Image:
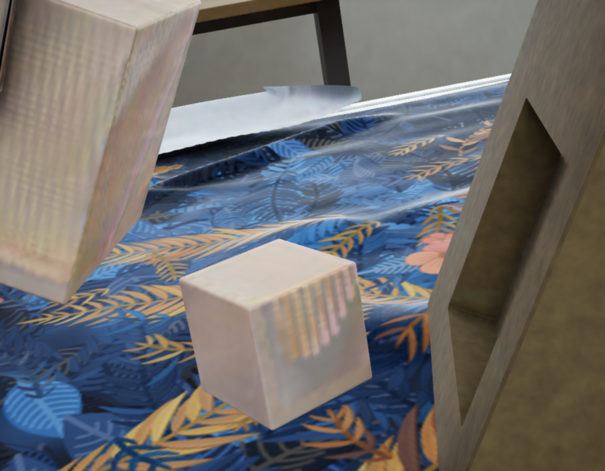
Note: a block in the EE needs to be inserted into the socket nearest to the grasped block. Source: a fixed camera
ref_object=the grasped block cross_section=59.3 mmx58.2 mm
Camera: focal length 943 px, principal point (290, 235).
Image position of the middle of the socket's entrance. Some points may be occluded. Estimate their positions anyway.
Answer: (496, 248)
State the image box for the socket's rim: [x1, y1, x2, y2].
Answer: [447, 97, 567, 427]
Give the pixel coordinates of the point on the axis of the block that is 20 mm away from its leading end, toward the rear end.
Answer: (53, 110)
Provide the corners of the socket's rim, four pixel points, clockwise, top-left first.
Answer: (526, 97), (567, 164), (461, 427), (447, 307)
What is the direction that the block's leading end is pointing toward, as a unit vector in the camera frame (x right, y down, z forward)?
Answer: [0.95, 0.33, 0.00]
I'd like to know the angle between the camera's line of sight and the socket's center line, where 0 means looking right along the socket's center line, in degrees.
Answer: 78
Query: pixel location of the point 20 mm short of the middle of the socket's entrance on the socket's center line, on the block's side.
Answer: (413, 224)
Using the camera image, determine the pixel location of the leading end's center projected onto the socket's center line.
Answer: (147, 144)
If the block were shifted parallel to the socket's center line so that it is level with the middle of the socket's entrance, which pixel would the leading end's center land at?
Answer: (506, 249)
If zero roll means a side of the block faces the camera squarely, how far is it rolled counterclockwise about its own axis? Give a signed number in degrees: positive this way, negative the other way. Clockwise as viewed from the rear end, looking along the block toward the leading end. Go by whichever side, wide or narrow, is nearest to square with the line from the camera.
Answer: -17
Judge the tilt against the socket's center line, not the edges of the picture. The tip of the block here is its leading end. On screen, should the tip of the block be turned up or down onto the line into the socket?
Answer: up
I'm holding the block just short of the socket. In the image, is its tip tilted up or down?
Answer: Down
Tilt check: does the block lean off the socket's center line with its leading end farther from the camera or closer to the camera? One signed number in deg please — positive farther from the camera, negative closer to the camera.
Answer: 0
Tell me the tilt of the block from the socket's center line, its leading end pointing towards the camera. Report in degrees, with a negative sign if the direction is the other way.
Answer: 0
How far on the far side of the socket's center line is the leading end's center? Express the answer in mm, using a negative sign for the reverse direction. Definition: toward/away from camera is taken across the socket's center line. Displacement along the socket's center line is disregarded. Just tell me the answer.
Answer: -11
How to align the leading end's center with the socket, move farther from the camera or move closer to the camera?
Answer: Farther
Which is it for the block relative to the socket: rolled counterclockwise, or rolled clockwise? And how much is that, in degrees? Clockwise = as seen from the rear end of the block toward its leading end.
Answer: 1° counterclockwise
